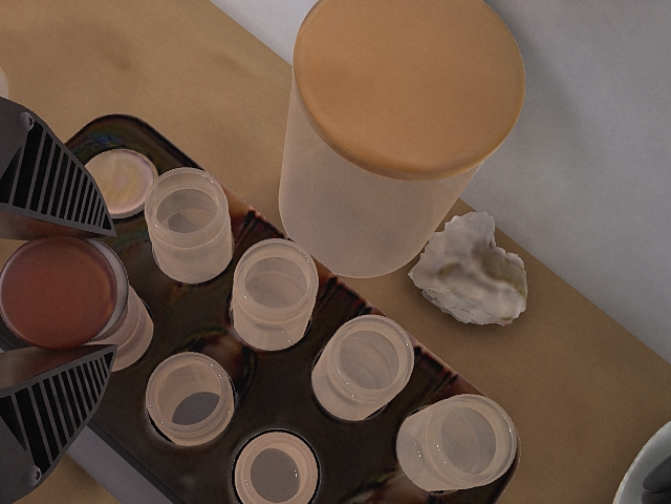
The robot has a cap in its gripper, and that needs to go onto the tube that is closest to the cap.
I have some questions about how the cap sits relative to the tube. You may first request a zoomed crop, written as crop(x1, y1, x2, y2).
crop(0, 180, 230, 410)
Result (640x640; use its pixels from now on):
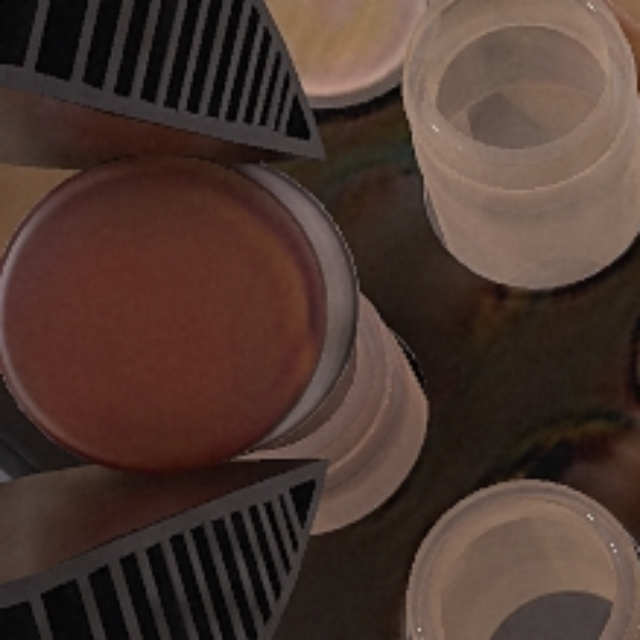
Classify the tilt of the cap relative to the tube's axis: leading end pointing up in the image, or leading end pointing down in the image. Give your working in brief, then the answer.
Leading end at [199, 306]
10 mm back along its center line: [172, 311]
If it were straight, that would be at [174, 275]
The difference has a component of 34.8 px down in the image
At about 10.24 px/mm, that's 34.8 / 10.24 = 3.4 mm
Its top leans asin(3.4 / 10) = 20° that way, so its leading end points up in the image
Answer: Up
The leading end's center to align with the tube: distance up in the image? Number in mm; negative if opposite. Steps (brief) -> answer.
Leading end at [199, 306], tube at [260, 358]
Gap along the axis ≈ 30.1 mm
Pushed straight on, it lands at [262, 384]
Its miss has a component of 26.4 px down in the image
Scale that way ≈ 8.51 px/mm
Offset = 26.4 / 8.51 = 3.1 mm
Answer: 3.1
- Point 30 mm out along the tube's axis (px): [197, 277]
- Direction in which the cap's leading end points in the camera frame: [-0.14, 0.01, 0.99]
